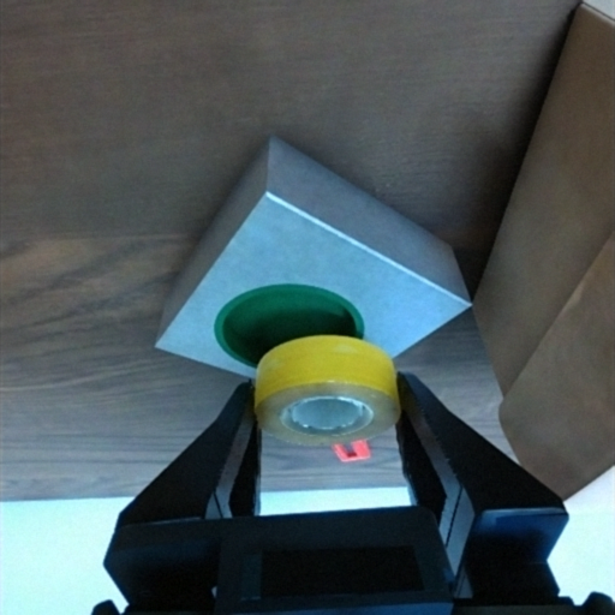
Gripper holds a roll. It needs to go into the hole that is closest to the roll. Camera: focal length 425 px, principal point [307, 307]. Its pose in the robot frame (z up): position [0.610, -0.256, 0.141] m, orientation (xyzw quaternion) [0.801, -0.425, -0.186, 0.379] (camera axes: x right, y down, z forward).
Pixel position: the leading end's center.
[325, 373]

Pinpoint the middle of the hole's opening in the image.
[289, 334]

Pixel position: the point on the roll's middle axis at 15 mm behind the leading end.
[326, 408]

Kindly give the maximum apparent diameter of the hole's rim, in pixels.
133 px

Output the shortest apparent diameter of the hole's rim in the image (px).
79 px

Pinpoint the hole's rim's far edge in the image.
[292, 369]

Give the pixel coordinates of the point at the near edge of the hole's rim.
[286, 289]

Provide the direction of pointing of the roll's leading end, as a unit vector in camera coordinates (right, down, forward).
[-0.01, -0.78, 0.63]

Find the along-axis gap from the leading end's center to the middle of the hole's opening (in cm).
1.66 cm

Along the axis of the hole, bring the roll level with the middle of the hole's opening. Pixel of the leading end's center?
[323, 340]

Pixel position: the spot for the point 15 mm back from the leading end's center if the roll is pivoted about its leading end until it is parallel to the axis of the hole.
[327, 407]

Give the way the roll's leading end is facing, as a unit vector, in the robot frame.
[0.03, 0.00, -1.00]

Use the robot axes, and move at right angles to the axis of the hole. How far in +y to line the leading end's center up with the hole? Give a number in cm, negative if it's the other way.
1.43

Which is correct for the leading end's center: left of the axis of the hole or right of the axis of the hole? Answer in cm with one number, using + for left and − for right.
-1.41

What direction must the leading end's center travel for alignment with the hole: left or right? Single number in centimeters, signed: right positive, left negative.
-1.41

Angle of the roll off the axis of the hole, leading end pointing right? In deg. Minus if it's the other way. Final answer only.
1.0

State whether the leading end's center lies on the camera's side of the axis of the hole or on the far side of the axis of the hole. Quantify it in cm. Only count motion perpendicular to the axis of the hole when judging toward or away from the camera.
far side, 0.48 cm

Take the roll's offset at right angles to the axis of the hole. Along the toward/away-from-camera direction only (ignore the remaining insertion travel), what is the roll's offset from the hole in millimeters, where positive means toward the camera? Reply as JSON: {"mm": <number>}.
{"mm": -4.8}

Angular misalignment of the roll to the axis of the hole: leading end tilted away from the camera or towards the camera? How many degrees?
towards, 1.2°

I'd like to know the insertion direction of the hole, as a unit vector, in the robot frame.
[0.00, 0.00, -1.00]

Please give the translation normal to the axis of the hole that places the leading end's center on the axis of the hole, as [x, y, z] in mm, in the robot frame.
[-4.3, 14.3, 0.0]
